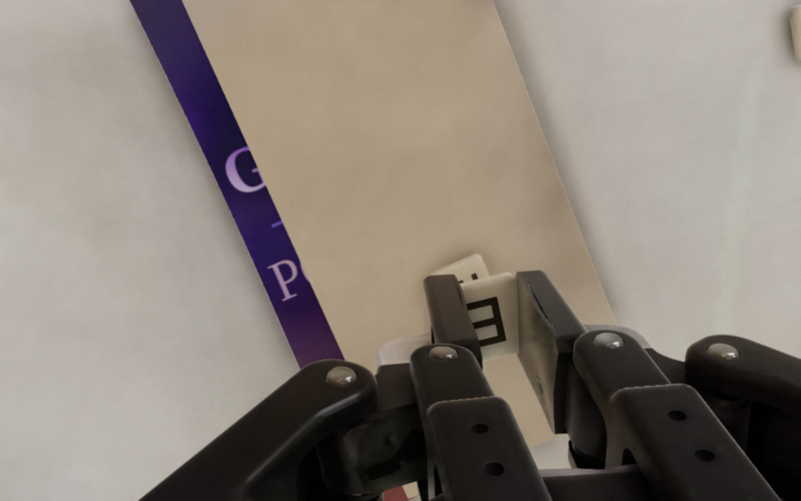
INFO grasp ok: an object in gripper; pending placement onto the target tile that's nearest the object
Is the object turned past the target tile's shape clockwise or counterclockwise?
clockwise
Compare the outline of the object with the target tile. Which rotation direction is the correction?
Counterclockwise
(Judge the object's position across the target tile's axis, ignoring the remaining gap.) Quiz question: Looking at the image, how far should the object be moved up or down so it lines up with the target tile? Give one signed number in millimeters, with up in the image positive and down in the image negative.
-5.4 mm
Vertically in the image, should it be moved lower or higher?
Lower
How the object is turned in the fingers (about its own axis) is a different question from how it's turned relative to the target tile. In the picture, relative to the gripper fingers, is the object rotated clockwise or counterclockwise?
It's rotated counterclockwise.
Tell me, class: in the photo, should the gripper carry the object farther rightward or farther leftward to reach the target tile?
It should carry it farther rightward.
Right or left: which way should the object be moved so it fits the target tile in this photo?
right
